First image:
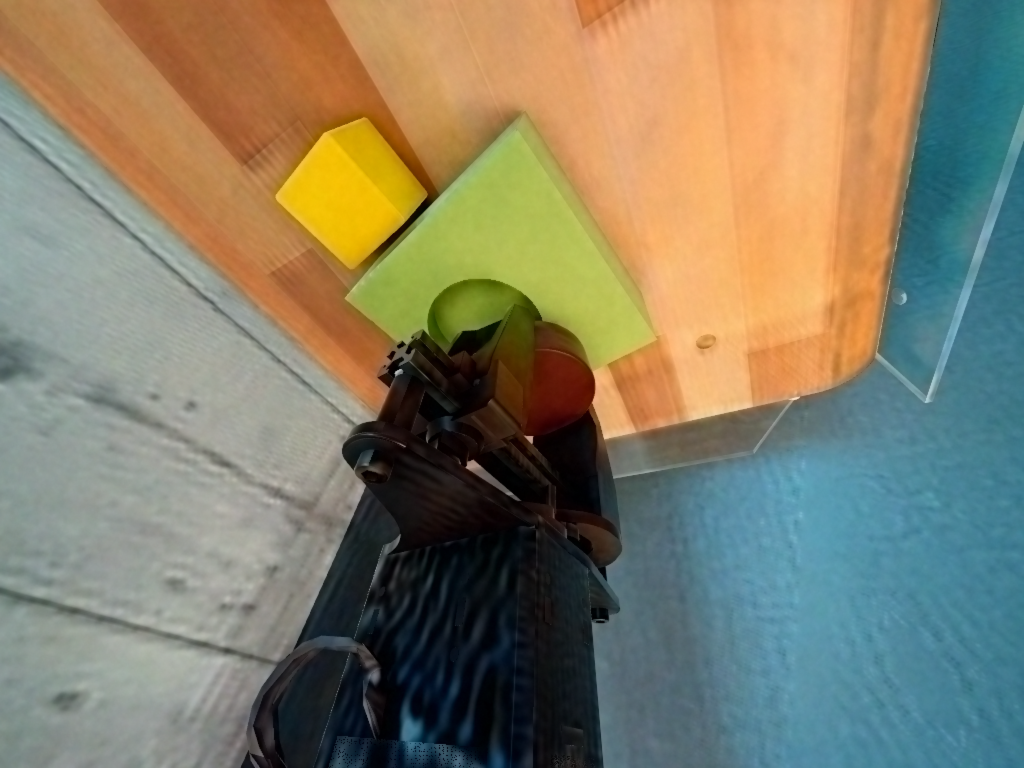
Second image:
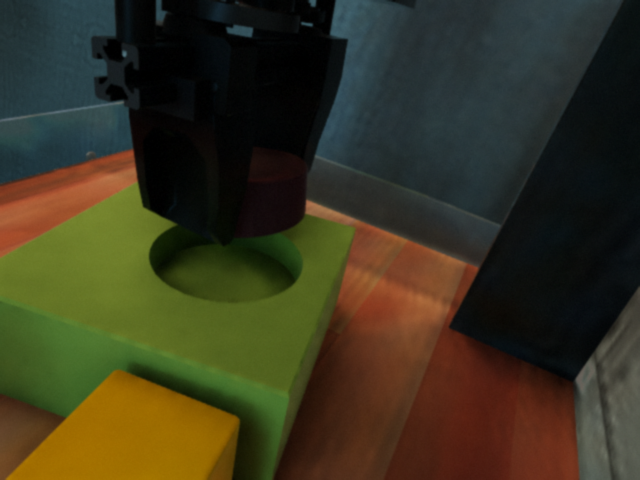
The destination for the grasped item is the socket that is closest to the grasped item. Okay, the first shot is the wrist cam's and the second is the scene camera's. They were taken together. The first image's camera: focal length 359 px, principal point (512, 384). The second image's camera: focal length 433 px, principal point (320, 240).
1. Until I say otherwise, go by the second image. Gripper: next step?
Swing the grasped item's tail end 6° right and 6° to the near side, pivoting on its leading end. Move the grasped item 2.4 mm left and 20.8 mm to the near side. Then push it straight in.
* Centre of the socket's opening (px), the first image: (485, 333)
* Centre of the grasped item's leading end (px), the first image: (531, 367)
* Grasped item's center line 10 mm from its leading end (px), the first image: (534, 384)
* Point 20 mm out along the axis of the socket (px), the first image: (476, 369)
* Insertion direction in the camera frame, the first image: [0.09, -0.68, 0.72]
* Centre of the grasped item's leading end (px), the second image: (241, 212)
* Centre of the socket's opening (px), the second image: (229, 254)
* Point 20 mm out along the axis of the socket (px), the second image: (235, 189)
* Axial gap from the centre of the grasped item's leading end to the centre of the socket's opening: 2.8 mm
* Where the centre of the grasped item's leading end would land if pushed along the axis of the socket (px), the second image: (240, 219)
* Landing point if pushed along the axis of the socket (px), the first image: (531, 362)

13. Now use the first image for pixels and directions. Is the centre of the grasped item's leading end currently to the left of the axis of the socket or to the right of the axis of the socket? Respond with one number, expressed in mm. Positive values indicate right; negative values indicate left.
+18.4

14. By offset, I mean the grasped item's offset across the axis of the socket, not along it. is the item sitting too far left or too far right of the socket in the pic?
too far right
